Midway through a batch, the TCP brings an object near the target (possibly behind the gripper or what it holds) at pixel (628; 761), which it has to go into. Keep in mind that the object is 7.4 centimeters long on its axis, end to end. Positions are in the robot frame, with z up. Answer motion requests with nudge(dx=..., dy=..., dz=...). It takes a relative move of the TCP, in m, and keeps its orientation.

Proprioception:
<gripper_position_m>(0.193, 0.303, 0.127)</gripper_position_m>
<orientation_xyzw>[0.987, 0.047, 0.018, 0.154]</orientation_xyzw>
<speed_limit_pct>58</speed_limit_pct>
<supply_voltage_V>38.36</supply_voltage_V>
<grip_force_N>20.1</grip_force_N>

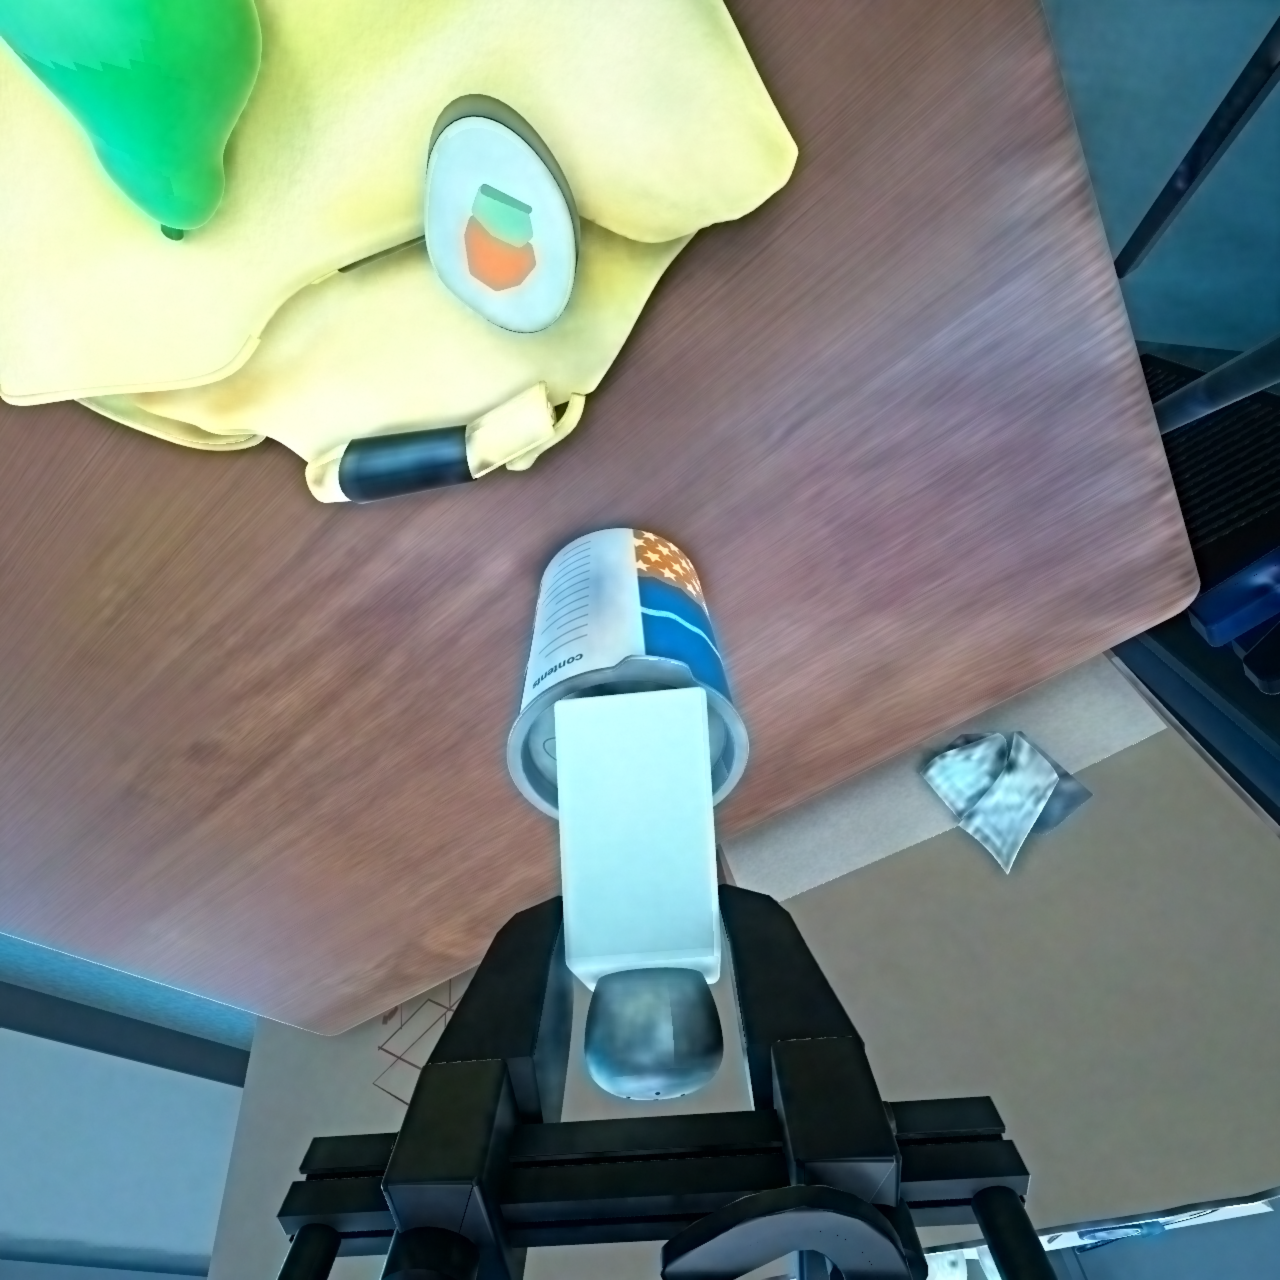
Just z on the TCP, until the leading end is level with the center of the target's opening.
nudge(dx=0.000, dy=0.000, dz=-0.005)
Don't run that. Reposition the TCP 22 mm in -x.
nudge(dx=-0.022, dy=0.000, dz=0.000)
